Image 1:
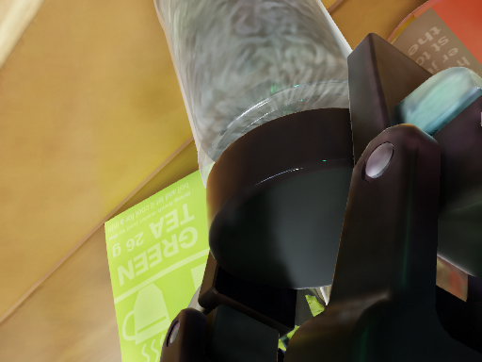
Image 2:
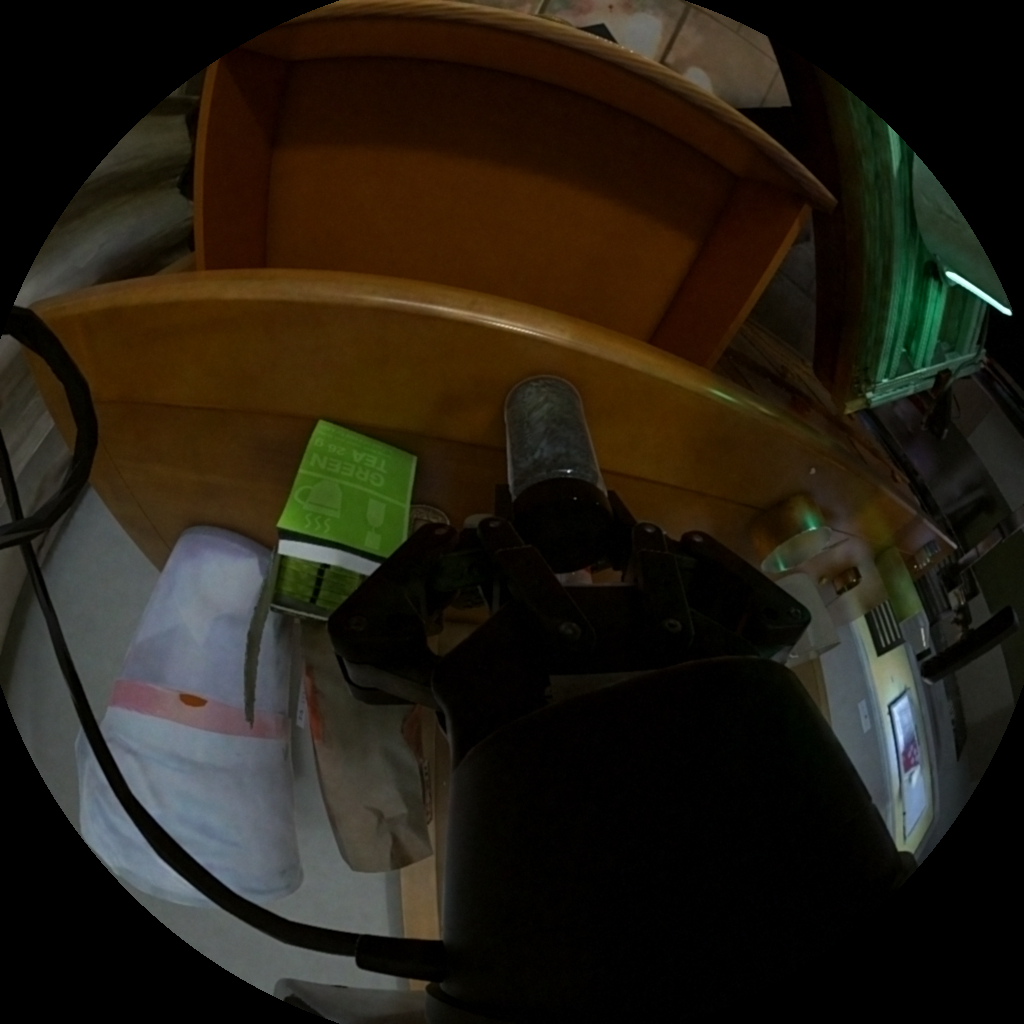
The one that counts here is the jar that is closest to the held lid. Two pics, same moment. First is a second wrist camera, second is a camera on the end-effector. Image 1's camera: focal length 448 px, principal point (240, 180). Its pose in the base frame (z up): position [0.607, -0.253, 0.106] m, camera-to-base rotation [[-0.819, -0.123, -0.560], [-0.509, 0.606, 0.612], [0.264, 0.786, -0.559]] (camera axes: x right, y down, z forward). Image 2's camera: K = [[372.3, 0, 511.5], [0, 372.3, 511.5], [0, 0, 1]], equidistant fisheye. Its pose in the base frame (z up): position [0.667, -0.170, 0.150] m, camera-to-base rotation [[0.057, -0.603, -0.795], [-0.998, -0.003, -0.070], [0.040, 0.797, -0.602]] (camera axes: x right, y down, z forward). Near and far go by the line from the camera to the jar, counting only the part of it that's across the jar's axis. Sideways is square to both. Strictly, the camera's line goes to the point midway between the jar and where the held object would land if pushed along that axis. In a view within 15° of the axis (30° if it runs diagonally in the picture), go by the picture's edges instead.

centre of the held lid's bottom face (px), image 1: (310, 187)
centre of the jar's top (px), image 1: (301, 162)
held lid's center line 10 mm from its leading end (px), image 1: (320, 226)
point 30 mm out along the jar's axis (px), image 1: (357, 287)
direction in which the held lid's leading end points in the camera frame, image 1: [-0.08, -0.77, 0.63]
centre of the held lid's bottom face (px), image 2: (559, 518)
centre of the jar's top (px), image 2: (558, 506)
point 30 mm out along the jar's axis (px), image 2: (566, 566)
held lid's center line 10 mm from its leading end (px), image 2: (562, 535)
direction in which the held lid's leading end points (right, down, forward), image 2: [-0.01, -0.67, 0.75]
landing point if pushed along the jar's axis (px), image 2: (557, 506)
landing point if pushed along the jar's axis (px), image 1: (300, 163)
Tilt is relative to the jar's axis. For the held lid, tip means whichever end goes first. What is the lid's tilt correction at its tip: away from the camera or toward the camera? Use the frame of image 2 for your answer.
The tip needs 11° toward the camera.
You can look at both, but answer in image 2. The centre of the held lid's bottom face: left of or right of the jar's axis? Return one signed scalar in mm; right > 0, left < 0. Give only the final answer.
-0.3
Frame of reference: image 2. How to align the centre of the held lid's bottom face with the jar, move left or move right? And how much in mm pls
0.3 mm right
